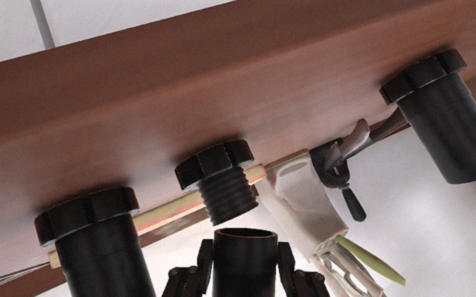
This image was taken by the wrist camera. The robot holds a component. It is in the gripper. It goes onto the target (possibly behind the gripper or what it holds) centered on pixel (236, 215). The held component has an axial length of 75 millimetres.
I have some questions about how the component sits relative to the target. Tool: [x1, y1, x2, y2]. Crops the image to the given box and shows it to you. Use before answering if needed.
[140, 127, 310, 297]
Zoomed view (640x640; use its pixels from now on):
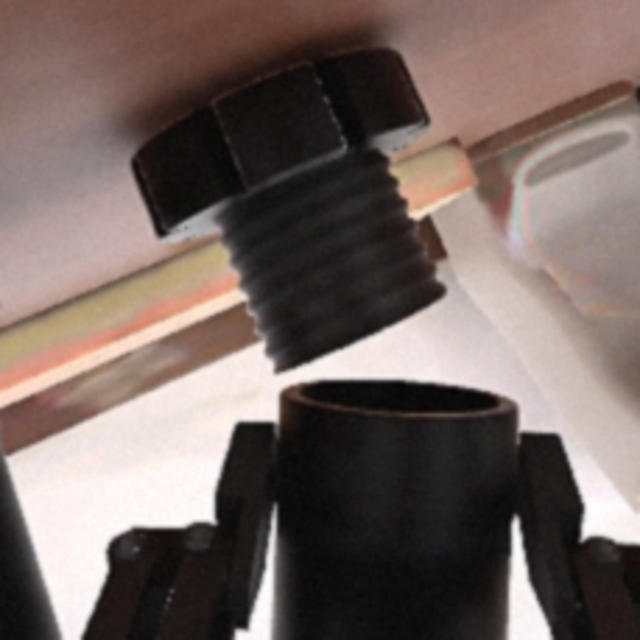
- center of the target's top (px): [361, 334]
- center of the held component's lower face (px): [399, 395]
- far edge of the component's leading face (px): [393, 379]
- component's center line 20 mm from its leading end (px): [394, 512]
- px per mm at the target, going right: 5.5
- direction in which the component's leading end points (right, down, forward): [0.05, -0.98, 0.17]
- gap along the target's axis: 12.6 mm
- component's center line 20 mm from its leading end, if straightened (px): [444, 503]
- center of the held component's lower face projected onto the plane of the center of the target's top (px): [371, 329]

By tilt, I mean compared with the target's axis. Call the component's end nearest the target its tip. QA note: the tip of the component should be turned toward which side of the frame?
Left

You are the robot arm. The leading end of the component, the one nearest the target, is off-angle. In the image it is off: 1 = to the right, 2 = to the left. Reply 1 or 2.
1

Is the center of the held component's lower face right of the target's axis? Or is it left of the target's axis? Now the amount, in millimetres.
1.9 mm right
